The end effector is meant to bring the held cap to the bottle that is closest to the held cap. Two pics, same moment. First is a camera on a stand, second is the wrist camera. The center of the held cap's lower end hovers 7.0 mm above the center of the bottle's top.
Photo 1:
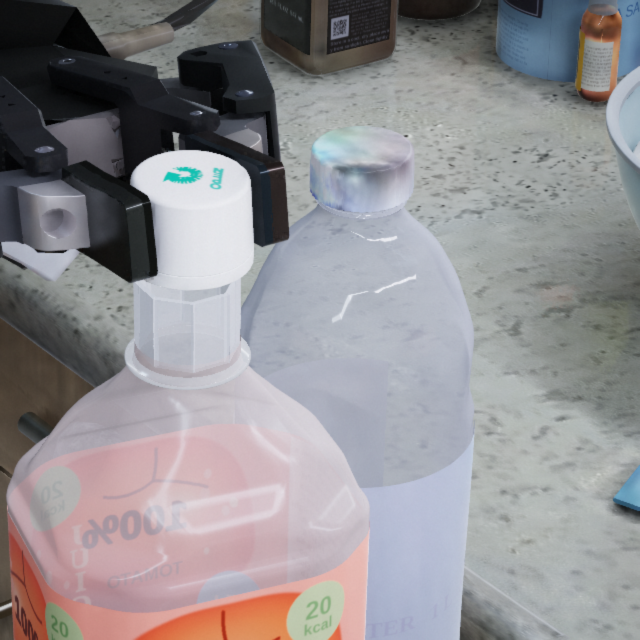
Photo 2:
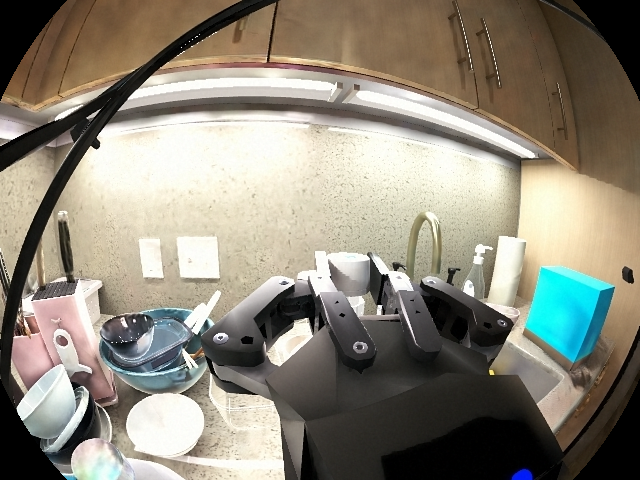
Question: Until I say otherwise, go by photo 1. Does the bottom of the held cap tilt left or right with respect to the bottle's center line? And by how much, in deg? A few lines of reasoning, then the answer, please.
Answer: Bottom at (189, 257)
20 mm back along its center line: (190, 188)
If it were straight, that would be at (188, 186)
The difference has a component of 1.9 px right
At about 4.04 px/mm, that's 1.9 / 4.04 = 0.5 mm
Its top leans asin(0.5 / 20) = 1° that way, so its bottom points left
=> 1° left
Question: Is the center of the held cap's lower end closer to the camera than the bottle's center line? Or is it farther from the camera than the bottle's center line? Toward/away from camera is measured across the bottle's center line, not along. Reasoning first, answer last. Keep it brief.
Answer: Photo 1: bottom at (189, 257), bottle at (187, 278)
Photo 2: bottom at (346, 289), bottle at (345, 299)
Let g be the gap along the axis, d the offset away from photo 1's camera, and s the offset to the right in photo 1
s ≈ 0.5 mm
In photo 1 it looks 5.2 mm out along the axis: 0.87 g + 0.49 d = 5.2
In photo 2 it looks 7.2 mm out along the axis: 0.92 g - 0.38 d + 0.12 s = 7.2
Solving: g = 7.0 mm, d = -1.8 mm
=> closer
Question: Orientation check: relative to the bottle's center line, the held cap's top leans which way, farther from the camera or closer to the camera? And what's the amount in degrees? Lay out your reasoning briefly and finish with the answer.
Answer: If it were straight, the held cap would be seen about 61° from end-on
It's seen about 59° from end-on
Its top leans 61 - 59 = 2° closer to the camera, so its bottom points farther from the camera
=> 2° closer
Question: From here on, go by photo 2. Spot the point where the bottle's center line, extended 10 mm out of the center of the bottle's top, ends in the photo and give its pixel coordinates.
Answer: (346, 285)
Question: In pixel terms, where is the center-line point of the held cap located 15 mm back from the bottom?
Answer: (347, 268)
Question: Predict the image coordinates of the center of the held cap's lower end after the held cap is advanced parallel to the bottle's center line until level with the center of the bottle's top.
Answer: (345, 298)
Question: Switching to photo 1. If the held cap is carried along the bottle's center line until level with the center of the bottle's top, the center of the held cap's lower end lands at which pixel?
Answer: (189, 281)
